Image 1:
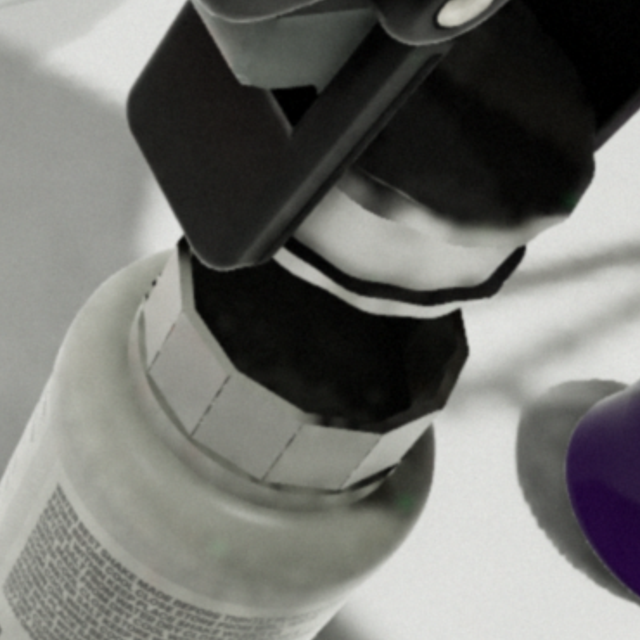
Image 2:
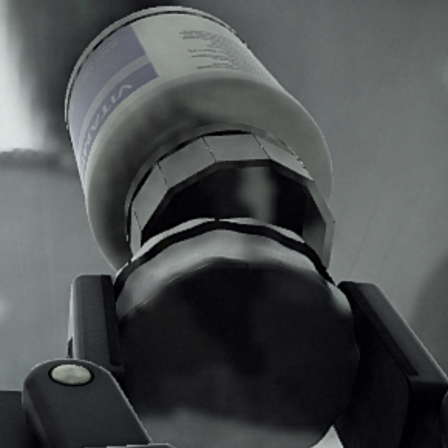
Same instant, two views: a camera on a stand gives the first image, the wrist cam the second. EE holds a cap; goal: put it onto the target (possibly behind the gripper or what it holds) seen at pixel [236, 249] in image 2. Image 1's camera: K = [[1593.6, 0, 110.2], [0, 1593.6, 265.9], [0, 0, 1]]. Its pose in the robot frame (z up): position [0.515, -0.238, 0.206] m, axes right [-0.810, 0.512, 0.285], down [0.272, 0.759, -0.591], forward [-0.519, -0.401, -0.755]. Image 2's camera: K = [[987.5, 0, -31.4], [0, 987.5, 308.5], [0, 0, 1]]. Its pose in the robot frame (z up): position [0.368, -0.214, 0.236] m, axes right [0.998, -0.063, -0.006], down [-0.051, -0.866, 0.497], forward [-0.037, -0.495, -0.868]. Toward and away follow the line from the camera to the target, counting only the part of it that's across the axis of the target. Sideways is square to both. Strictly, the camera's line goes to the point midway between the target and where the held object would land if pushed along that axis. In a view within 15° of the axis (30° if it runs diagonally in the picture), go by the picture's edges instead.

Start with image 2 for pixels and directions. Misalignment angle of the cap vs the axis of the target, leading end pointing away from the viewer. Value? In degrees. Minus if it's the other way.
5
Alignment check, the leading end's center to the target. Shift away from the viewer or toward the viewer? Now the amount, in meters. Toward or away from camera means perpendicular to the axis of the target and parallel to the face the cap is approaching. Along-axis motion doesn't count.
toward, 0.005 m
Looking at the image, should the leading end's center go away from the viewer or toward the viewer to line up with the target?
toward
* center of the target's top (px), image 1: (324, 298)
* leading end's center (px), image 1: (359, 157)
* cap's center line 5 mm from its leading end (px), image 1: (383, 128)
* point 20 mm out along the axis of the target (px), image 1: (402, 180)
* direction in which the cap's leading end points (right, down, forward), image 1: [-0.37, 0.55, 0.75]
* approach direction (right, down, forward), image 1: [-0.29, 0.59, 0.75]
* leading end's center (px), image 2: (217, 328)
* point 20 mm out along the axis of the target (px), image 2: (265, 306)
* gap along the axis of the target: 0.012 m
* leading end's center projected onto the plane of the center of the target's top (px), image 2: (203, 293)
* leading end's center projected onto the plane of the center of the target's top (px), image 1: (316, 227)
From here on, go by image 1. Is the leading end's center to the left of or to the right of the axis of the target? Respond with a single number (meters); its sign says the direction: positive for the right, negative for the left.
-0.005
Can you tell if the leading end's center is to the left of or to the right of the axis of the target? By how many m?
left, 0.005 m
